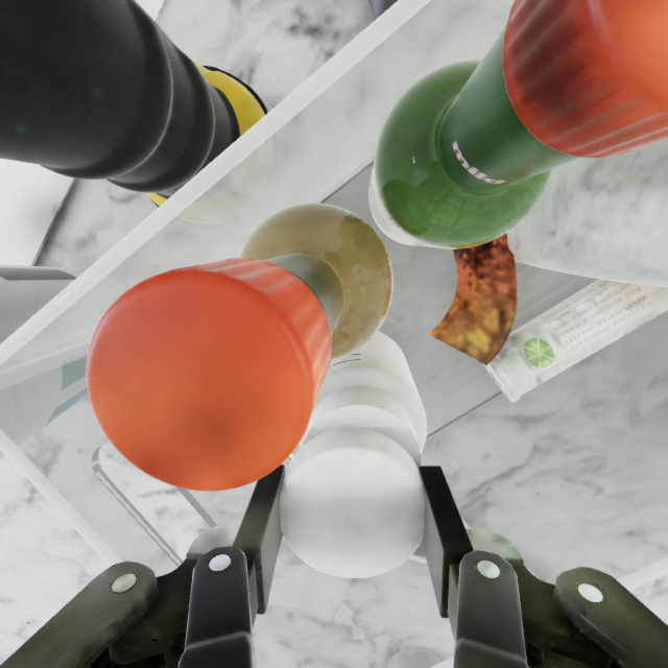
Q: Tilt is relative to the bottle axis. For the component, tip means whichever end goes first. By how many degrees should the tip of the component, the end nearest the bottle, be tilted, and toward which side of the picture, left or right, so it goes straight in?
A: 1.8° to the right
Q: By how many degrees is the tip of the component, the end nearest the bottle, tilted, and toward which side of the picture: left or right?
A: 1.8° to the left
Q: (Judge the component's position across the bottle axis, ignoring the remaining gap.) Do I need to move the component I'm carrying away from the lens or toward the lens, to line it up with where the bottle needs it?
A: I need to move it toward the lens.
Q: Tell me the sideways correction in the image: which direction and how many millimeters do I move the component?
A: Right, 2.4 mm
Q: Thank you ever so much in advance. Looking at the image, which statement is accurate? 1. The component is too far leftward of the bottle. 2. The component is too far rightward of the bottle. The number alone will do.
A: 1
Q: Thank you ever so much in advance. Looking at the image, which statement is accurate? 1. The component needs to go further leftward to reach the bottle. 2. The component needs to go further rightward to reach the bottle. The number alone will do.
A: 2
